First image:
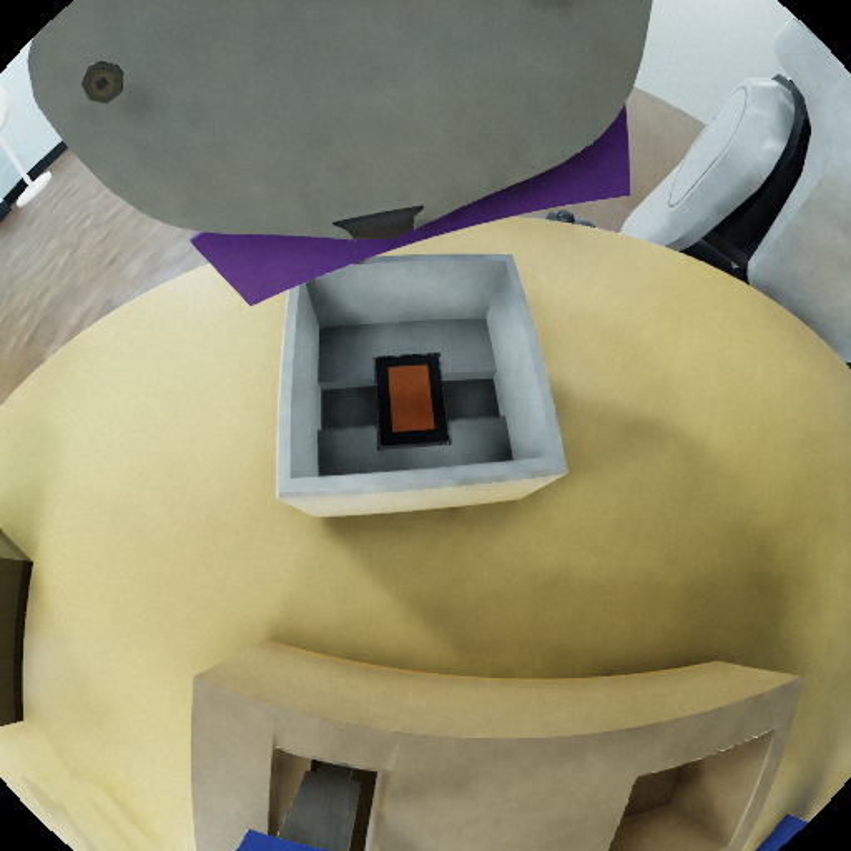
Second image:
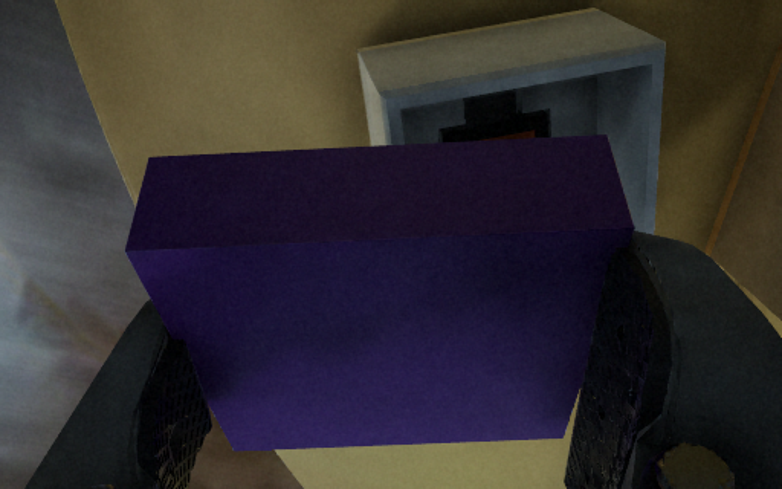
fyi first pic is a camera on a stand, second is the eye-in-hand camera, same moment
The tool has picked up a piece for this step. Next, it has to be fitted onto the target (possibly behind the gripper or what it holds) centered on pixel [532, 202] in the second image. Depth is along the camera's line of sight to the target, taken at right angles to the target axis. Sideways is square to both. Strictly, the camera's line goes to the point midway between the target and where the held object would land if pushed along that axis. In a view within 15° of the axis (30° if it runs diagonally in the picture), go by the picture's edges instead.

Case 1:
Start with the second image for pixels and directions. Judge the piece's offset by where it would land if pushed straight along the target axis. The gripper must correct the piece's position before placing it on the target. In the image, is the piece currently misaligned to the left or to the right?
To the left

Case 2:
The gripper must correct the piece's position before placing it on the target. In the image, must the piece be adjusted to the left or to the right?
To the right

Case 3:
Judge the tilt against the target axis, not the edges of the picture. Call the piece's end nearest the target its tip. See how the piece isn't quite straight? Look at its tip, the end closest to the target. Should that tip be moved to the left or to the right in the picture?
Left

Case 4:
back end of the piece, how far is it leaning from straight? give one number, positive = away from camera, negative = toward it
+17°

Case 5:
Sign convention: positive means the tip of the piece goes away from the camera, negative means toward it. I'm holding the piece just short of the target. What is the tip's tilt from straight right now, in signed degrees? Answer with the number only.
-17

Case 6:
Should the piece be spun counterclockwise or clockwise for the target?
Counterclockwise

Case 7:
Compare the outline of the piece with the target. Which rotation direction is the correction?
Counterclockwise
